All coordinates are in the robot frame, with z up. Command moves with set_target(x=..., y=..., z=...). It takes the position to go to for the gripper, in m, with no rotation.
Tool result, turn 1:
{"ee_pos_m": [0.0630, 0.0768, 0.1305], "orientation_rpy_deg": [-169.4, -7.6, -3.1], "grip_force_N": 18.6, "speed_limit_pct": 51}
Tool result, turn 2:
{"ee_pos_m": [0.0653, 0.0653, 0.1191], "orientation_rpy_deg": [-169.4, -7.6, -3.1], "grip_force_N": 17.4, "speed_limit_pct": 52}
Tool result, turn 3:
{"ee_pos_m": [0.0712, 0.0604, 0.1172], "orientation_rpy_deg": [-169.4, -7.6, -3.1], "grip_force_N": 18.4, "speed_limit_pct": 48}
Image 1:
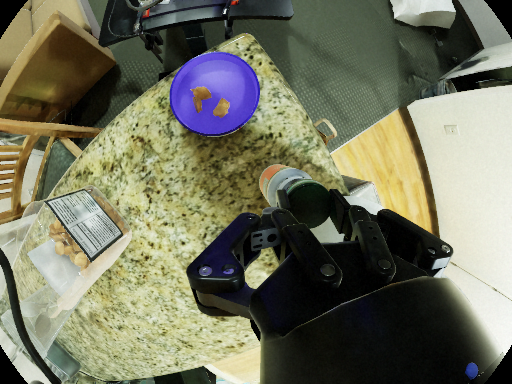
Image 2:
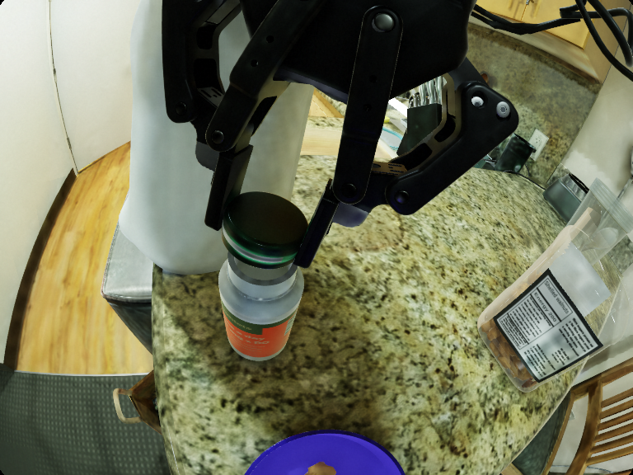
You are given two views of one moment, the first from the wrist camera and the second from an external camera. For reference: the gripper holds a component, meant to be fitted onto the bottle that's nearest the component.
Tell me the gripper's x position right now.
0.0712 m
